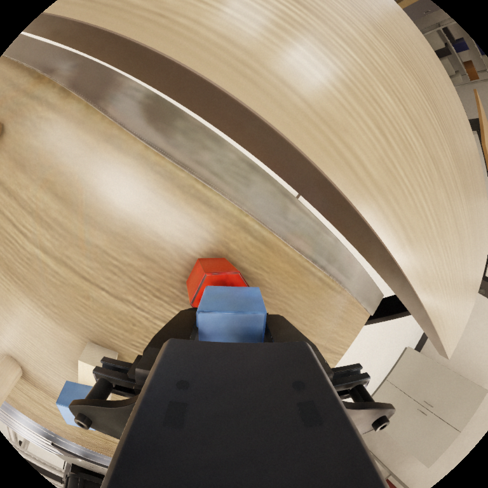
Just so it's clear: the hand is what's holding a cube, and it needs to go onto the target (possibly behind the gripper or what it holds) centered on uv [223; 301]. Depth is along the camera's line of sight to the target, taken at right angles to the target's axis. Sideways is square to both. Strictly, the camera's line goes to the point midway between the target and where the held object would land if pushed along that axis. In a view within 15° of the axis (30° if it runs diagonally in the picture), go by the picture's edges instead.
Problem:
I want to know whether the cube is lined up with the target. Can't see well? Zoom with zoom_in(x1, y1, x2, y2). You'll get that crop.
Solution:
zoom_in(150, 240, 260, 350)
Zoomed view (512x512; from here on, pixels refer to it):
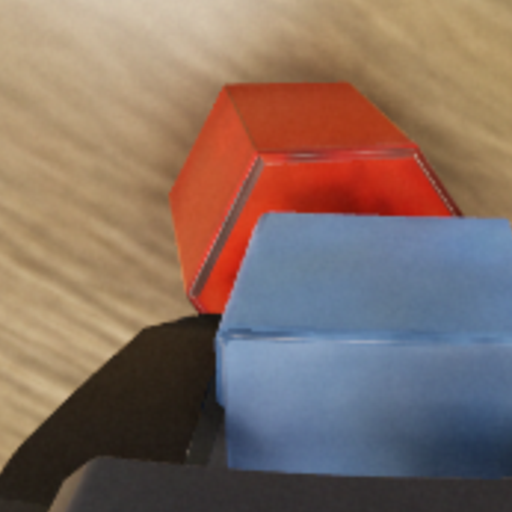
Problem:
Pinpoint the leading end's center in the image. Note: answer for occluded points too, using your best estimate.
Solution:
(378, 333)
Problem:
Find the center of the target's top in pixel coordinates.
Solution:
(343, 284)
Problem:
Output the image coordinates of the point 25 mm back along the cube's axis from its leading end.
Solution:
(378, 452)
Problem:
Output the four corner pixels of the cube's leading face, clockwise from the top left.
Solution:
(256, 207), (508, 216), (490, 441), (260, 434)
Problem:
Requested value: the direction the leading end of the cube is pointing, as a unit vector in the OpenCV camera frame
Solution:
[-0.05, -0.15, 0.99]
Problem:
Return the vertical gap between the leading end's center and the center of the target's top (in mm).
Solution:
18.3 mm
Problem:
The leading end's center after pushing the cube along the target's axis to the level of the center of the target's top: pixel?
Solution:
(344, 272)
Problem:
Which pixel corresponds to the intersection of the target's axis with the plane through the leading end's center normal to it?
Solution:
(378, 346)
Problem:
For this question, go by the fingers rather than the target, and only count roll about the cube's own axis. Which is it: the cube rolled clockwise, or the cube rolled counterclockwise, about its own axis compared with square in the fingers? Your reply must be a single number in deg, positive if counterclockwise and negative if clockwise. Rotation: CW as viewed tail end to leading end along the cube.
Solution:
0.4
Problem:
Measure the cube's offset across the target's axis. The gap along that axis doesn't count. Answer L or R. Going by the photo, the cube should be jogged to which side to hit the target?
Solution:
L
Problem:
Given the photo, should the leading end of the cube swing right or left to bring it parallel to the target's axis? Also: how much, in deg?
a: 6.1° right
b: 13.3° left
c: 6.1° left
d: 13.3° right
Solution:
b
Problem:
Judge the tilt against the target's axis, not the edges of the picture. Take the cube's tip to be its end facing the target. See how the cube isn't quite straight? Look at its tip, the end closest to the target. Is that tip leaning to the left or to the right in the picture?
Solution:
Right
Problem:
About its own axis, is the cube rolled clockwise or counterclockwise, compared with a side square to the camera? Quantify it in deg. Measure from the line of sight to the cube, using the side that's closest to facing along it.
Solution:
clockwise, 1.3°
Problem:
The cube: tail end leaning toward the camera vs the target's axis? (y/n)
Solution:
yes
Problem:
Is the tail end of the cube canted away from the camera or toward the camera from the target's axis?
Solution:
toward
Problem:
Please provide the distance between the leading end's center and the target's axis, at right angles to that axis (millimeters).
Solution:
1.7 mm
